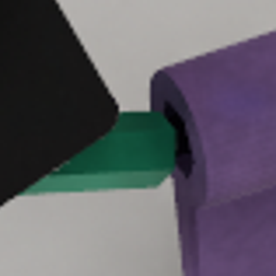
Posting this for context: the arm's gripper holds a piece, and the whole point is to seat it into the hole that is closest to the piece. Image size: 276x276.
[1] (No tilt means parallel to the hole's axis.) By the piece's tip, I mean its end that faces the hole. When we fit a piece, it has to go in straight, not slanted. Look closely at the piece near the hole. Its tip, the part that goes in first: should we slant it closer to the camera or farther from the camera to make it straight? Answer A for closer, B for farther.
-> A
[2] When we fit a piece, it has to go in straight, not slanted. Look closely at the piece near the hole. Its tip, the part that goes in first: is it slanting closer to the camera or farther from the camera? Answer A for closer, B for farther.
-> B
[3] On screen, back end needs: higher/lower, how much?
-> Lower, 14°
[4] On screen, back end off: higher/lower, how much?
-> Higher, 14°
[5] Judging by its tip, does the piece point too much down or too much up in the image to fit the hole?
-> down
